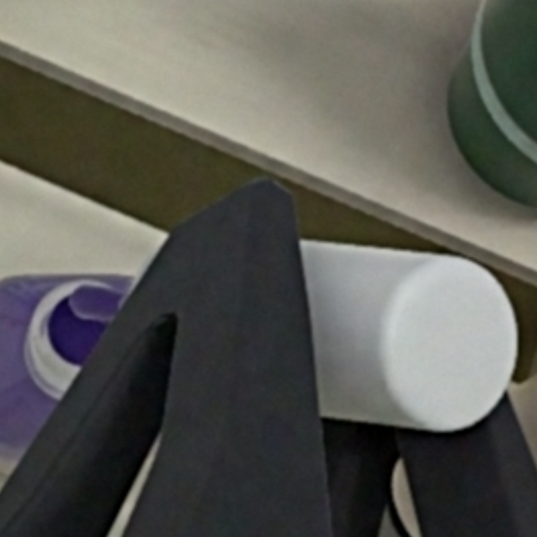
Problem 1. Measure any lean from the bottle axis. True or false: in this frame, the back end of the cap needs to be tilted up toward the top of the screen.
True

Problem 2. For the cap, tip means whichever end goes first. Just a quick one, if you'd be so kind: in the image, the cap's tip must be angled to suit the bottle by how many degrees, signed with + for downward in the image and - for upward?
+14°

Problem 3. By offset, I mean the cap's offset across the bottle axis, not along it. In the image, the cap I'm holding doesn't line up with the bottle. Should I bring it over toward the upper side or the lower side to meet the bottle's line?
lower

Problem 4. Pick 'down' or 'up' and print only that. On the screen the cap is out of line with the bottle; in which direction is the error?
up

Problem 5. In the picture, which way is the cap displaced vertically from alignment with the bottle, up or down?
Up

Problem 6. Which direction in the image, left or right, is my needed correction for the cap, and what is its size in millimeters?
Right, 1 mm

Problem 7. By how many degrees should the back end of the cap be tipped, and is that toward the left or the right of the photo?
23°, toward the left.

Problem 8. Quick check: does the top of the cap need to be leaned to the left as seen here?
Yes.

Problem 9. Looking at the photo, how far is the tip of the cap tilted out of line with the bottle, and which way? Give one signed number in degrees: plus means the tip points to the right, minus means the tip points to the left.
-23°
